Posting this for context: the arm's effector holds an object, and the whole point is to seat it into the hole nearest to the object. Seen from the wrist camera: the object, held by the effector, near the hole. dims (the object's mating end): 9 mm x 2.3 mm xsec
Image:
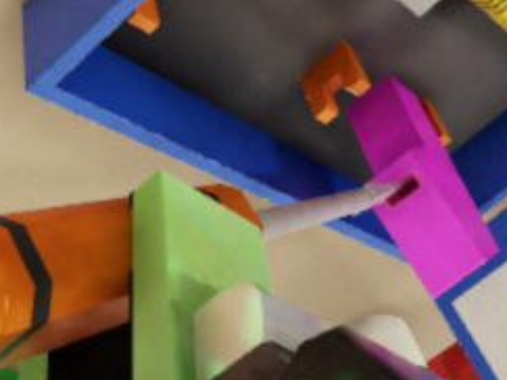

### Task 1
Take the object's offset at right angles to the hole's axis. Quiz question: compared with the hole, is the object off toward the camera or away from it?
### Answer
Away from it
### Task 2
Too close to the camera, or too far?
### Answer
Too far.
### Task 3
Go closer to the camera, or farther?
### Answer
Closer.
